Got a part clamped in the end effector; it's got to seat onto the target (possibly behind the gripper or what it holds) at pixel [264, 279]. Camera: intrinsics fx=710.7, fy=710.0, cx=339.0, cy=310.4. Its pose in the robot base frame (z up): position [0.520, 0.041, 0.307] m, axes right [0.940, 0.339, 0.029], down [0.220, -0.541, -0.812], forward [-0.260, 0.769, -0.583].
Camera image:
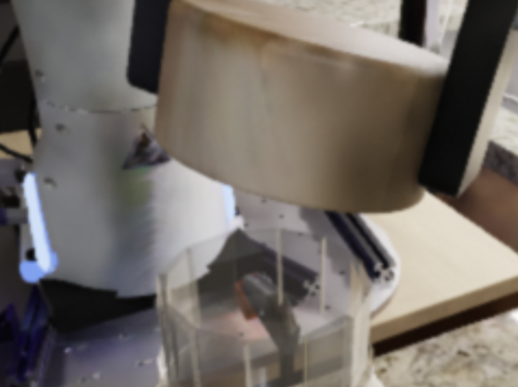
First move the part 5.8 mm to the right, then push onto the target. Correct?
No. That move goes the wrong way. Swing the part's back end 13 degrees to the left and 8 degrees nearer to the camera, pivoting on its leading end. Shift the part 5.8 mm to the left. Then push it straight on.
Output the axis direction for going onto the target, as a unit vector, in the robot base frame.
[0.00, 0.00, -1.00]
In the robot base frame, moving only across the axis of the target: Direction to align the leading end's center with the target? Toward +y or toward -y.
-y
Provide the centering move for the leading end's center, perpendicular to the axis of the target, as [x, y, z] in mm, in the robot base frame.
[-5.3, -2.3, 0.0]
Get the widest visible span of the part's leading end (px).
277 px
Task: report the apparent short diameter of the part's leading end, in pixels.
76 px
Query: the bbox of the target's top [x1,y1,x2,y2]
[156, 228, 369, 345]
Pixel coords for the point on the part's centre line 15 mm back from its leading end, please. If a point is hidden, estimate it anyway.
(310, 77)
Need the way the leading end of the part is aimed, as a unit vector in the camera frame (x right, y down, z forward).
[-0.24, 0.86, 0.44]
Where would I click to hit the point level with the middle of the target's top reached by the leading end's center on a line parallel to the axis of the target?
(293, 279)
